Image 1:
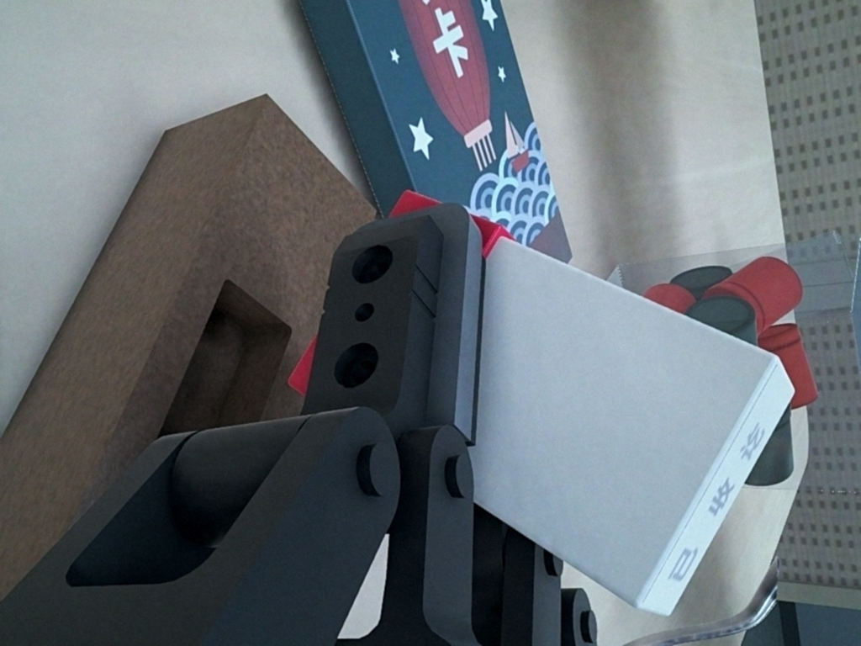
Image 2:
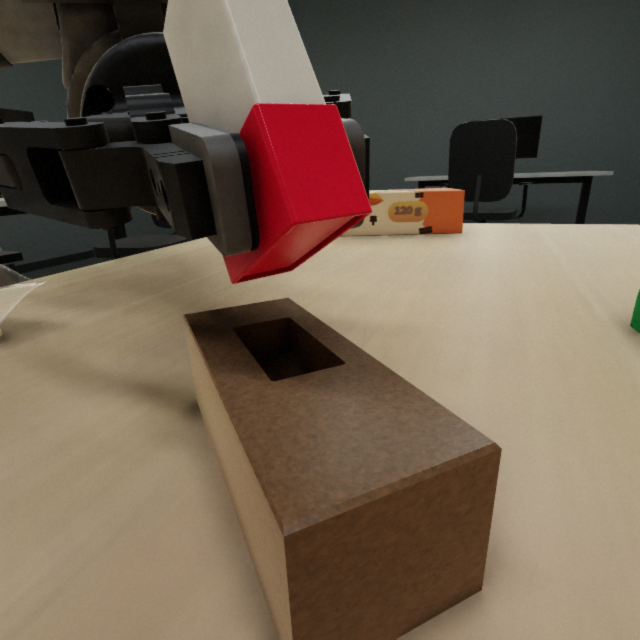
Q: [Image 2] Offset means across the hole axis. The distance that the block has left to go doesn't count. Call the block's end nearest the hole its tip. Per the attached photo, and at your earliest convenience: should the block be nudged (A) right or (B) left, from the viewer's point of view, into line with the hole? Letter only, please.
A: B

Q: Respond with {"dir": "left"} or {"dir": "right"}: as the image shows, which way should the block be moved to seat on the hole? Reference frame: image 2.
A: {"dir": "left"}

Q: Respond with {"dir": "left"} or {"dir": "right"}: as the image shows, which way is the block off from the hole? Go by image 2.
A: {"dir": "right"}

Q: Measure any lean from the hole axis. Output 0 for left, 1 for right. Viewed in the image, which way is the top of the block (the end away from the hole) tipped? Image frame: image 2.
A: 0

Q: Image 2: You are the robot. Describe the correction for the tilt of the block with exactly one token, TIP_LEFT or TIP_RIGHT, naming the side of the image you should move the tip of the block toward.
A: TIP_LEFT

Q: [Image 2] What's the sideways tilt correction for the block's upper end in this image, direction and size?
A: Right, 14.1°

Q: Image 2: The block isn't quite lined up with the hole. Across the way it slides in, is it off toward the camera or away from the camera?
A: toward

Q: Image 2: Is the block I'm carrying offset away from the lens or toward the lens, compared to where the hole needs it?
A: It's offset toward the lens.

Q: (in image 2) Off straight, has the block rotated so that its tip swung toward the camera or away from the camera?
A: Toward the camera

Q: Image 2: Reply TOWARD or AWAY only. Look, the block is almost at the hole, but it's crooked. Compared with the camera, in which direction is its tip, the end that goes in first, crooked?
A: TOWARD

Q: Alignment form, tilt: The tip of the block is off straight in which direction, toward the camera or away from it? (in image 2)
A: The tip is off straight by 23.4° toward the camera.
